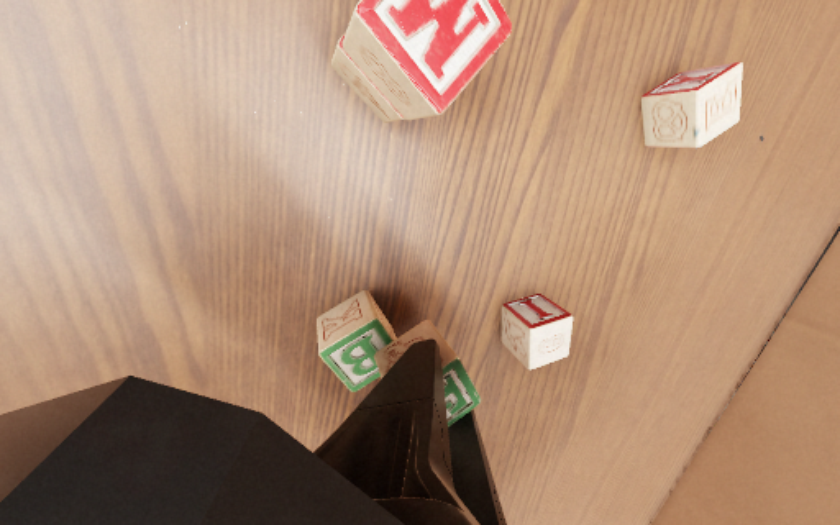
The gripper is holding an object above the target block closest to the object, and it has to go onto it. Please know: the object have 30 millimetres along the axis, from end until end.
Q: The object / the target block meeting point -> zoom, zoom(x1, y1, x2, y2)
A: zoom(280, 210, 530, 460)
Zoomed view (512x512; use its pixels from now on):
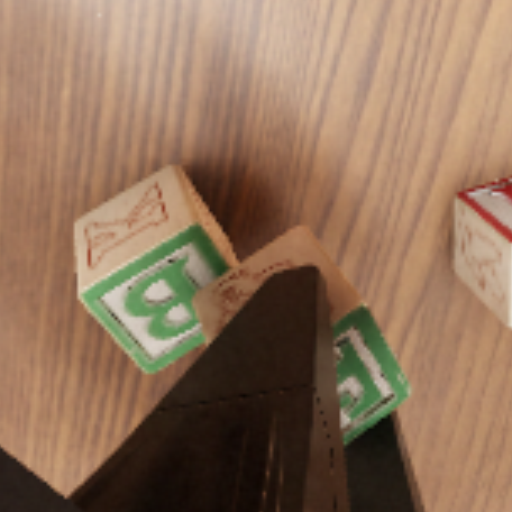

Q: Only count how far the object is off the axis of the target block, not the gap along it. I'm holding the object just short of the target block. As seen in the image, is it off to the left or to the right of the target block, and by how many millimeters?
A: To the right, 21.2 mm

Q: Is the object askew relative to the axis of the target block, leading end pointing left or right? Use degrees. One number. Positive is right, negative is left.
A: -3

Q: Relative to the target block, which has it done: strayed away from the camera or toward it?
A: away

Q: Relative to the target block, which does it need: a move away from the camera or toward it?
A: toward

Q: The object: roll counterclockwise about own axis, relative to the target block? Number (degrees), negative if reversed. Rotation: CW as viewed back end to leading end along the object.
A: 0

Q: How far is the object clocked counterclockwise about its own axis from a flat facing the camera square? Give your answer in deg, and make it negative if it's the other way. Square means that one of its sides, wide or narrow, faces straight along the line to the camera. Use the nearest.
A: 2

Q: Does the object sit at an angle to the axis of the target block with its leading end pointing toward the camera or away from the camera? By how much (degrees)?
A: away, 1 deg

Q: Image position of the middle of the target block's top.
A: [172, 302]

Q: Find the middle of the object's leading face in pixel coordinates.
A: [274, 301]

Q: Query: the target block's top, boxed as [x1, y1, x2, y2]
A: [73, 219, 260, 379]

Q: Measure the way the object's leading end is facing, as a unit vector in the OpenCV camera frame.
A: [-0.36, -0.33, 0.87]

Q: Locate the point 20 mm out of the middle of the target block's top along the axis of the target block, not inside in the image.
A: [189, 368]

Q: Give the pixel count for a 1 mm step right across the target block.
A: 4.7

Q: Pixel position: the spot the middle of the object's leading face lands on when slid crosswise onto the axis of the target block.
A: [174, 309]

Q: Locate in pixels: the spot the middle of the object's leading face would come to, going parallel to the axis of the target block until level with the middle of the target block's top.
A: [271, 295]
